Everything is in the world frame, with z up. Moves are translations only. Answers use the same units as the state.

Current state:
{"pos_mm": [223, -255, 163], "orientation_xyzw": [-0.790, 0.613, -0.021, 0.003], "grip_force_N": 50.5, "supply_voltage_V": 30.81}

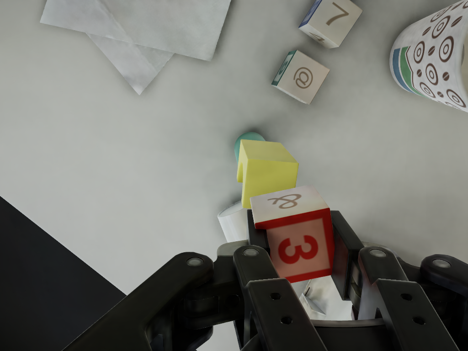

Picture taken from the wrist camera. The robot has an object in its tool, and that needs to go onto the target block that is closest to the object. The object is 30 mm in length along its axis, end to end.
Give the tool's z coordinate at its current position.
163
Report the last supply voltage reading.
30.81 V
